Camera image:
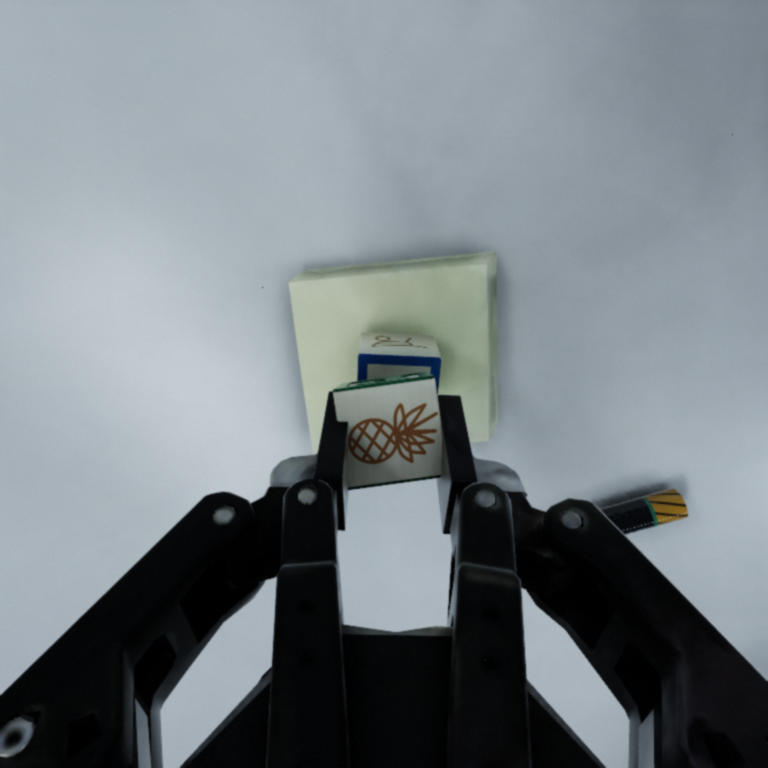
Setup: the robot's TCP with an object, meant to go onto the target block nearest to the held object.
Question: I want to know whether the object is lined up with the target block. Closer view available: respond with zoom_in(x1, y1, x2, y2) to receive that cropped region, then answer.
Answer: zoom_in(290, 320, 490, 520)
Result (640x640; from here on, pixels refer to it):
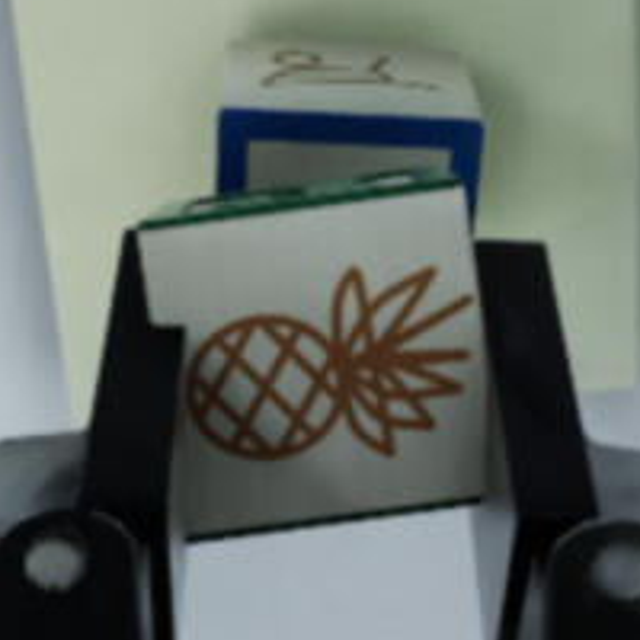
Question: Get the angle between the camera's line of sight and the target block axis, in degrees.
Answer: 23 degrees
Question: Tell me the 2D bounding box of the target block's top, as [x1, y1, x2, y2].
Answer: [210, 108, 485, 360]
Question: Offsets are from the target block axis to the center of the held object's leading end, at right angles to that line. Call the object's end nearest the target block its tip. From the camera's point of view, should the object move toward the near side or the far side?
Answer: Toward the near side.
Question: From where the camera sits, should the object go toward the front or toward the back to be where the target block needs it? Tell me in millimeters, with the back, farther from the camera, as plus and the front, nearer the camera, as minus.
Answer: -4.9 mm
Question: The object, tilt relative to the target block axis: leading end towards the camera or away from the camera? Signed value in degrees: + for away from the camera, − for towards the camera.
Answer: 18
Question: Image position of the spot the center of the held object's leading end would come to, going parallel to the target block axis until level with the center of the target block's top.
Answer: [318, 279]
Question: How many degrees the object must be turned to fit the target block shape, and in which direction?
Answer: 11° clockwise
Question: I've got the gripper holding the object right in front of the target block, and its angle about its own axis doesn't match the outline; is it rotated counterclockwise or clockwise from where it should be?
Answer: It's rotated 11° counterclockwise from where it should be.
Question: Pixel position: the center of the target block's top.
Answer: [344, 238]
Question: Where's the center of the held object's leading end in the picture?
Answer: [319, 318]
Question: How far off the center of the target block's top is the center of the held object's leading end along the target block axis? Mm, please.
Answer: 10.3 mm
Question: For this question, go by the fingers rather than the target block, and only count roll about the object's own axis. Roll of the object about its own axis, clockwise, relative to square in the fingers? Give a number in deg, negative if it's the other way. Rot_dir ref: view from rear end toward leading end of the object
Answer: -9
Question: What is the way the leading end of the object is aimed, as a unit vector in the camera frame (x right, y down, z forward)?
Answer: [0.00, -0.06, 1.00]
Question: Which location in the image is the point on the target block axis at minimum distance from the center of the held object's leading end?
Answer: [347, 275]
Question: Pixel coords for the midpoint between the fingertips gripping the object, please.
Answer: [331, 308]
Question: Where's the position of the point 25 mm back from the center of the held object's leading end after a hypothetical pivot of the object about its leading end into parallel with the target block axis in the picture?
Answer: [323, 435]
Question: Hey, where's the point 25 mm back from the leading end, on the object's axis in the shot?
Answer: [321, 355]
